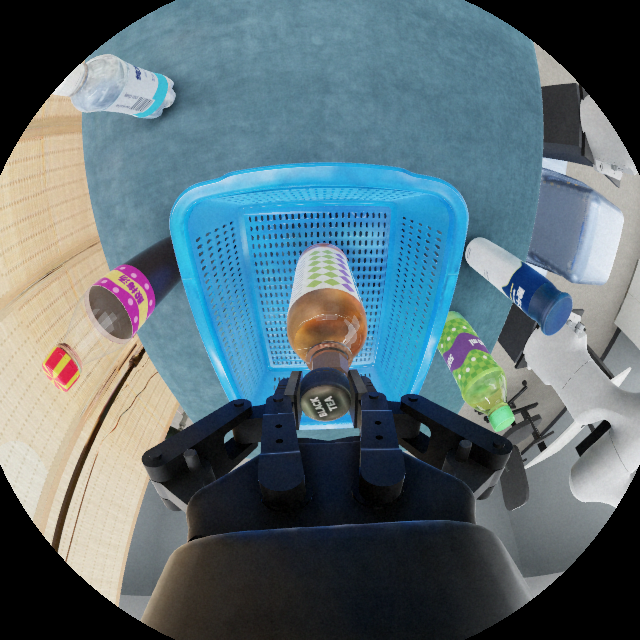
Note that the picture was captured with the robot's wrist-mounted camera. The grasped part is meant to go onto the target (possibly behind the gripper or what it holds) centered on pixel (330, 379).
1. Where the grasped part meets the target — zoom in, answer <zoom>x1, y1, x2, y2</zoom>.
<zoom>280, 330, 380, 430</zoom>
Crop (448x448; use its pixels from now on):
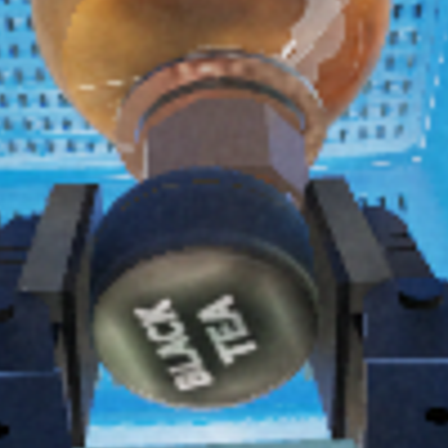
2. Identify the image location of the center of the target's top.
(225, 222)
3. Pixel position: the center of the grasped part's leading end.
(201, 256)
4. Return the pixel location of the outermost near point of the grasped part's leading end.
(196, 165)
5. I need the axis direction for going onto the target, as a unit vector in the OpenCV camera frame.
[-0.02, -0.57, 0.82]
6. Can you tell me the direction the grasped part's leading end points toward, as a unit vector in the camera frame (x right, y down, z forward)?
[-0.01, -0.39, 0.92]
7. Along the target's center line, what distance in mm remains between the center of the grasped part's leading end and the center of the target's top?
5.8 mm
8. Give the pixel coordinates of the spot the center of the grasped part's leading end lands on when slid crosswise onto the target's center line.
(227, 254)
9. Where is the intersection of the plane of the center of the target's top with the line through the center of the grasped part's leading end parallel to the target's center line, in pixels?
(200, 224)
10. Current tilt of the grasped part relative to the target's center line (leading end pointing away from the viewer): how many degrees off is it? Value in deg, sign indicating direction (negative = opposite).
+12
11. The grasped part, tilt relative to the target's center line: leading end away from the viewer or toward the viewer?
away
